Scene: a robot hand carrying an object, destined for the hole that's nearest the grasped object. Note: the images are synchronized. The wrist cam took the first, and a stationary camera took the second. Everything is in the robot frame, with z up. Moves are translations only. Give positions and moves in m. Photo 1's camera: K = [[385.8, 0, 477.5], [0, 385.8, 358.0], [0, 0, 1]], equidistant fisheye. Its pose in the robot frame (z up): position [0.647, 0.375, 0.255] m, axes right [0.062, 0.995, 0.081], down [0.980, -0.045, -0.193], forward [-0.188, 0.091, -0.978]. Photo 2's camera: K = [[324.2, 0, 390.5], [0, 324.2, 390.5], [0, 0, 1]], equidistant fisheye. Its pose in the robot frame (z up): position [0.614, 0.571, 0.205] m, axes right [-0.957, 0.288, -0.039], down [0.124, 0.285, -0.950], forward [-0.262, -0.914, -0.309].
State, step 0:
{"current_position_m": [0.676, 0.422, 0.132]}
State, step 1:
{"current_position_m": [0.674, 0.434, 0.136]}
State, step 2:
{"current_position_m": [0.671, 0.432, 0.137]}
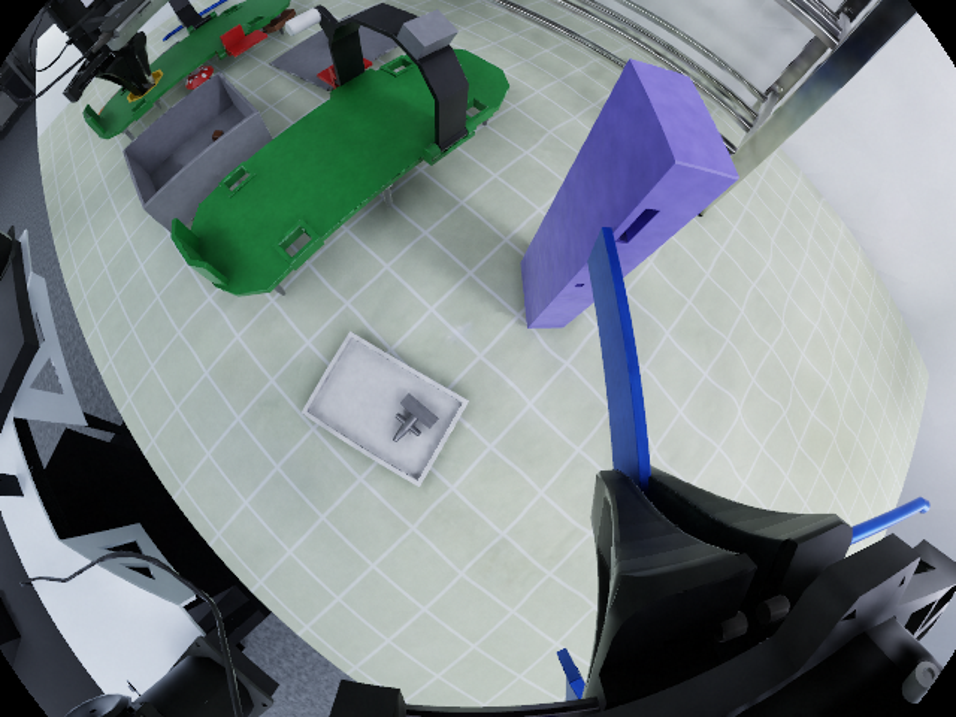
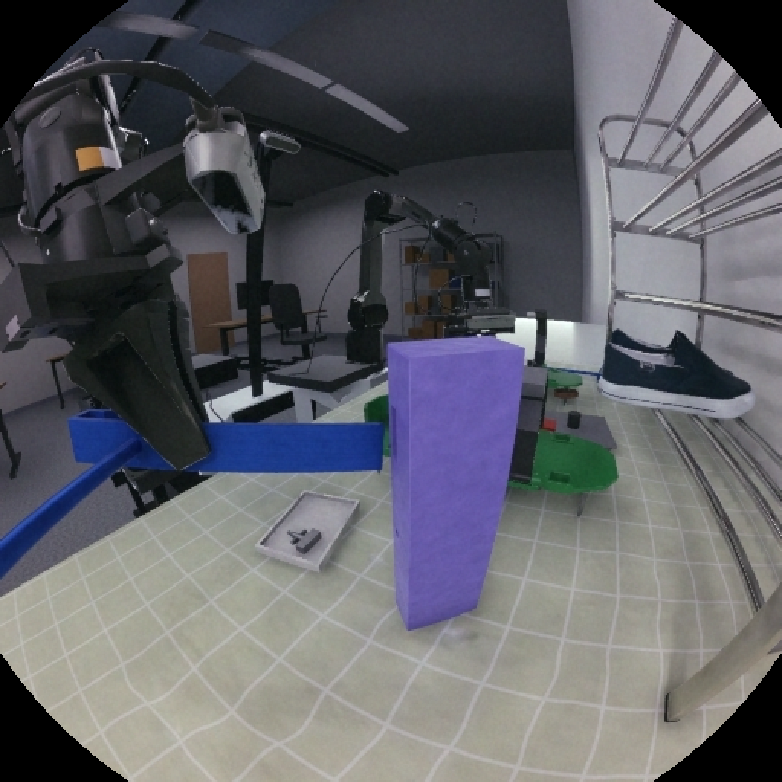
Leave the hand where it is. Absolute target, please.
[0.671, 0.432, 0.137]
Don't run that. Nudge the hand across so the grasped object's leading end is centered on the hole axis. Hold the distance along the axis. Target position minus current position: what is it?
[0.000, 0.012, 0.011]
